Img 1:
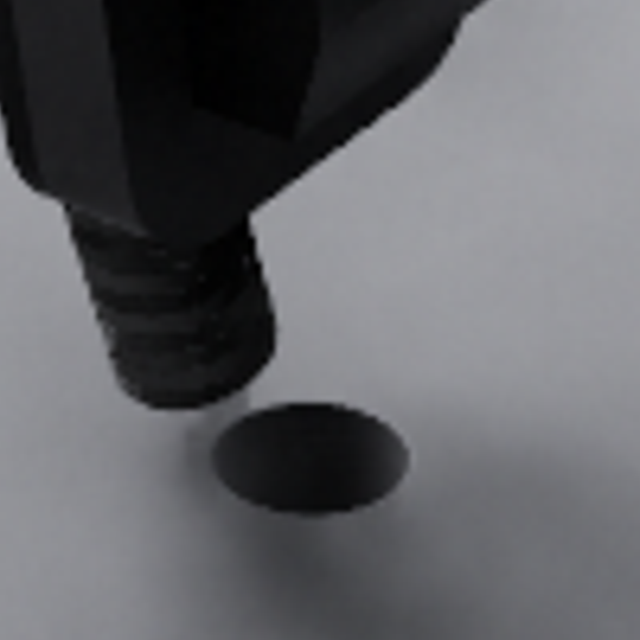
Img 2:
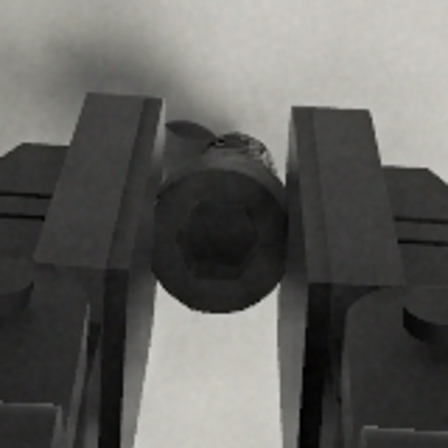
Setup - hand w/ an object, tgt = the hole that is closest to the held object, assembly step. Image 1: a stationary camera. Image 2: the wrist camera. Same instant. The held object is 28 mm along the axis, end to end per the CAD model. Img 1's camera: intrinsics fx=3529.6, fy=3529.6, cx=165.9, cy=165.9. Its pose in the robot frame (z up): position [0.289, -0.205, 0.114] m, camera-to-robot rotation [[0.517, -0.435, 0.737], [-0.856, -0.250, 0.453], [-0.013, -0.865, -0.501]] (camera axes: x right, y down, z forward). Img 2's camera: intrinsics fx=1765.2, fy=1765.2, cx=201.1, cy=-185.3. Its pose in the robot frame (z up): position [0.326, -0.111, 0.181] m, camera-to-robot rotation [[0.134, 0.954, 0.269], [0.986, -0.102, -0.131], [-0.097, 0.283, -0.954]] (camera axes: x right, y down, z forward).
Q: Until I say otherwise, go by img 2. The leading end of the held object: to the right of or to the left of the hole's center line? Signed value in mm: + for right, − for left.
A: +5.5
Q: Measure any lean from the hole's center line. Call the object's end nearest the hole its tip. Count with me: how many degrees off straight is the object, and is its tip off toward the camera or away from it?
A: 16 degrees, away from the camera.
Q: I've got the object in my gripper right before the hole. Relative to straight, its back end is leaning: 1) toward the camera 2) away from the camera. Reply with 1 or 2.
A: 1
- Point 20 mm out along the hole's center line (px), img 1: (315, 77)
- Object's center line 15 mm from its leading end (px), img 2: (226, 206)
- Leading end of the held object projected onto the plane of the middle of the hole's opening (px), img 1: (197, 424)
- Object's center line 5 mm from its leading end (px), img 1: (175, 277)
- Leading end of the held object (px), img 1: (196, 353)
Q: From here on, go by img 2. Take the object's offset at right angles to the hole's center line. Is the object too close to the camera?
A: Yes.
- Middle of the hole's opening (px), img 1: (311, 455)
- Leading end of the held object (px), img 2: (235, 172)
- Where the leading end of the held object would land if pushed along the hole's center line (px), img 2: (238, 153)
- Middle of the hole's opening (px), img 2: (182, 162)
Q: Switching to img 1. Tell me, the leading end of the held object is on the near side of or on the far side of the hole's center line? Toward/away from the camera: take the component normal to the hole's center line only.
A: Far side
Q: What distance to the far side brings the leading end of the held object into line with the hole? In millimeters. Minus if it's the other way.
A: -2.6
